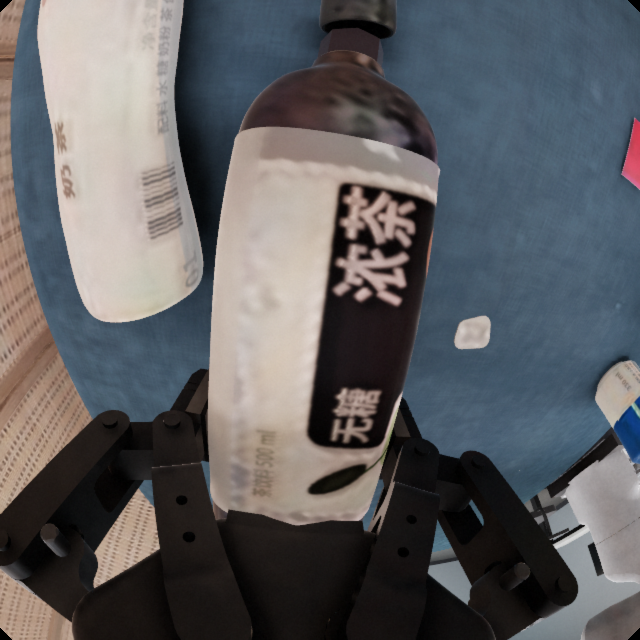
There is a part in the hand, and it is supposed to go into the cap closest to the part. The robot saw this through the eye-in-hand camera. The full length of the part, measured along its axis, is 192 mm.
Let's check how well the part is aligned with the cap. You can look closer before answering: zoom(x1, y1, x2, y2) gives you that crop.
zoom(220, 0, 540, 320)
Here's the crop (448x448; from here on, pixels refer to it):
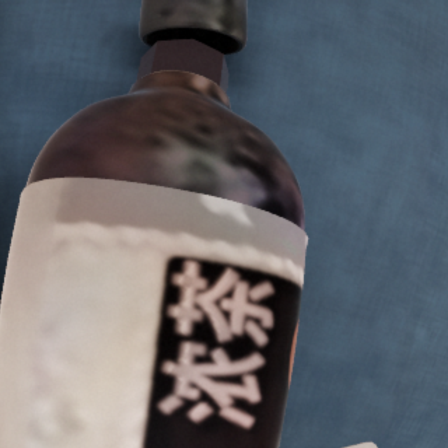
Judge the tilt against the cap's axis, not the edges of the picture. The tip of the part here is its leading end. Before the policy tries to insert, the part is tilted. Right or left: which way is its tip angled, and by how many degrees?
Right, 4 degrees
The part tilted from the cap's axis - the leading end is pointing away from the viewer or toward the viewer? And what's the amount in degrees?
24 degrees away
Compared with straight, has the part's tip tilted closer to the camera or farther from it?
Farther from the camera.
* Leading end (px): [185, 64]
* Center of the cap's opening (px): [192, 42]
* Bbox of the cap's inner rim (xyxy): [146, 27, 239, 55]
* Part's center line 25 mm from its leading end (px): [174, 136]
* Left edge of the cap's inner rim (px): [145, 40]
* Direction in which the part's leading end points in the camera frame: [0.14, -0.97, -0.20]
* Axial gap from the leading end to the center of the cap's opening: 7 mm
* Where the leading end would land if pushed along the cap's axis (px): [186, 41]
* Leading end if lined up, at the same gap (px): [191, 65]
